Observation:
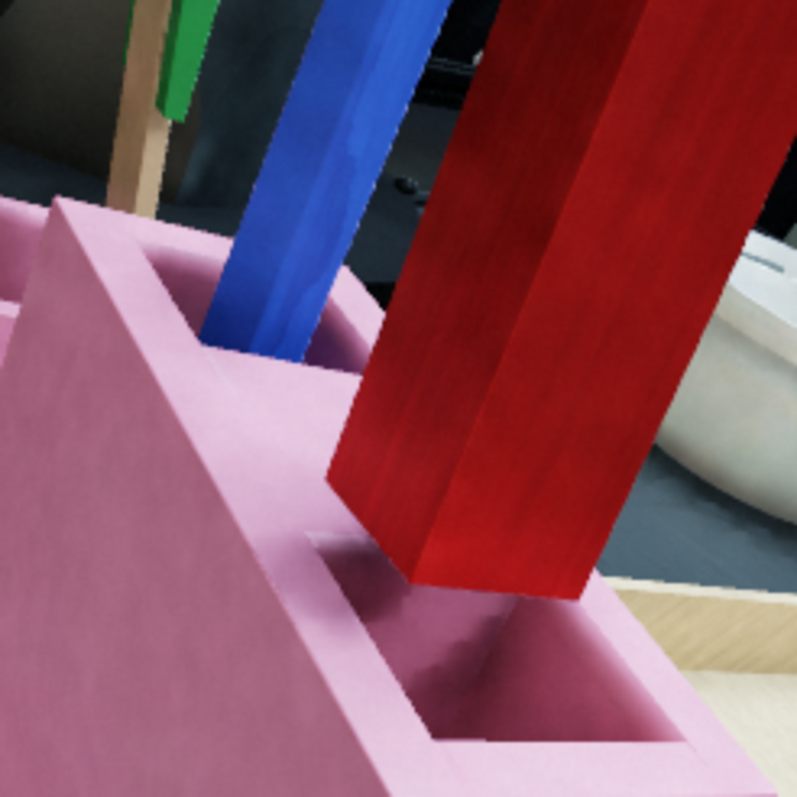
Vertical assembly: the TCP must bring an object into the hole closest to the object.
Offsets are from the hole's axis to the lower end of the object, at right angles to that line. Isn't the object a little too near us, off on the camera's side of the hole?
No

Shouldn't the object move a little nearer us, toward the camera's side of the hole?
Yes

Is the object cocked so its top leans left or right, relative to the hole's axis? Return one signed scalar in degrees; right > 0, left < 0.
-4

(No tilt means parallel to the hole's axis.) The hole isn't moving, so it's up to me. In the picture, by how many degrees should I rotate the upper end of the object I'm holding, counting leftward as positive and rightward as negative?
-4°

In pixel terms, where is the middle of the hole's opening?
(495, 635)

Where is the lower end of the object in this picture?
(449, 541)

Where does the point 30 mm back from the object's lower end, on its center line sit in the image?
(614, 147)

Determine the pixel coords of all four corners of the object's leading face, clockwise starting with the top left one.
(321, 480), (484, 504), (580, 603), (408, 586)

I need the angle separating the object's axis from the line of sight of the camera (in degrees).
69°

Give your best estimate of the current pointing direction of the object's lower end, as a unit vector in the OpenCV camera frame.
[-0.37, 0.85, 0.37]

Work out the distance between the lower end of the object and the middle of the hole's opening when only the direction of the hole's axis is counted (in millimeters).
4.5 mm

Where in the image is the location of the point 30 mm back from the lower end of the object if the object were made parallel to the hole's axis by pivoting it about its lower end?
(639, 164)

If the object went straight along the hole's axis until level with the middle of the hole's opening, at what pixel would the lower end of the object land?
(425, 589)
